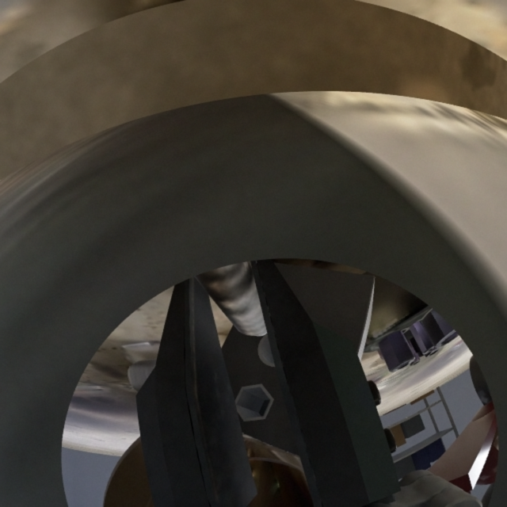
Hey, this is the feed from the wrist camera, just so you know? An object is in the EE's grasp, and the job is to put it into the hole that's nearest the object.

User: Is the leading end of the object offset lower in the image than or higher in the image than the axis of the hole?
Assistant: Lower
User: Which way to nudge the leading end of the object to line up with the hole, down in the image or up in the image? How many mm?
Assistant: Up, 2.6 mm
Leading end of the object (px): (261, 328)
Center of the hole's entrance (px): (277, 347)
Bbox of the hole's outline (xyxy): [260, 332, 294, 363]
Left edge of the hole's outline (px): (260, 349)
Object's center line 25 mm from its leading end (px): (231, 283)
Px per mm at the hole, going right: 2.4
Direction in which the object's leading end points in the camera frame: [0.31, 0.66, 0.69]
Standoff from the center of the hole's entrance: 24.2 mm
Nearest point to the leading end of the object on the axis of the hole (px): (258, 321)
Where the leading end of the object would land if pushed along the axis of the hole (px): (280, 353)
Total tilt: 1 degree
